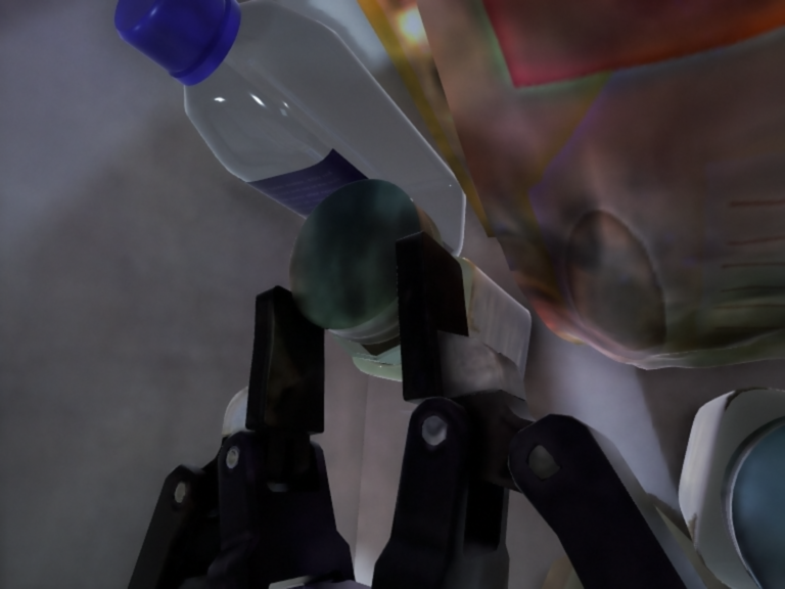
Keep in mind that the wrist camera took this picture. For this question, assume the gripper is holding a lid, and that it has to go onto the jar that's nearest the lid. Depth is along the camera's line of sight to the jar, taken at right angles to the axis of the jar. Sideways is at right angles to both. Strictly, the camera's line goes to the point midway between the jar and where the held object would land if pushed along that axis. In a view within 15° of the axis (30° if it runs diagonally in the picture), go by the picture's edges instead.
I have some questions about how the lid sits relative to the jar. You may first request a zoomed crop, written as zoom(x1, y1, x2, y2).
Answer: zoom(230, 130, 540, 440)
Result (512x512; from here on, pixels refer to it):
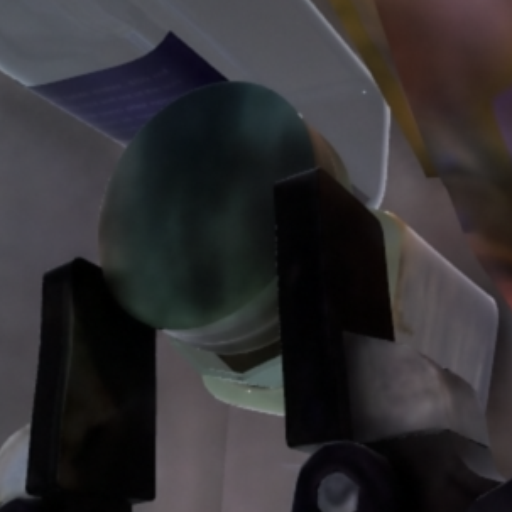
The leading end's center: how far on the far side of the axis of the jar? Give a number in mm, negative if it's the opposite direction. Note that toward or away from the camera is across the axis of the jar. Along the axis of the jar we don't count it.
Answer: -3.8
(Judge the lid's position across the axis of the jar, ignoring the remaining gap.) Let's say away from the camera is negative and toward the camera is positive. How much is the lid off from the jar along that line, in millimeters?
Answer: +3.8 mm
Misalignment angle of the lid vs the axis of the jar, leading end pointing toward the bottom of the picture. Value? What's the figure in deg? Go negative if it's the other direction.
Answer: 3
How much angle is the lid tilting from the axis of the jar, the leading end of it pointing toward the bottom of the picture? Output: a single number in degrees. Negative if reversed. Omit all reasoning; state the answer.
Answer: 3
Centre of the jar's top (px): (238, 281)
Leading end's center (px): (243, 232)
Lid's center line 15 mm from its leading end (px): (196, 201)
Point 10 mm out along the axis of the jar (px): (209, 268)
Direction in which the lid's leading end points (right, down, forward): [0.49, 0.30, 0.82]
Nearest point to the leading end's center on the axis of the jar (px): (208, 268)
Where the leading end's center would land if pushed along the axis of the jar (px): (272, 248)
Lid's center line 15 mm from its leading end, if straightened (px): (193, 206)
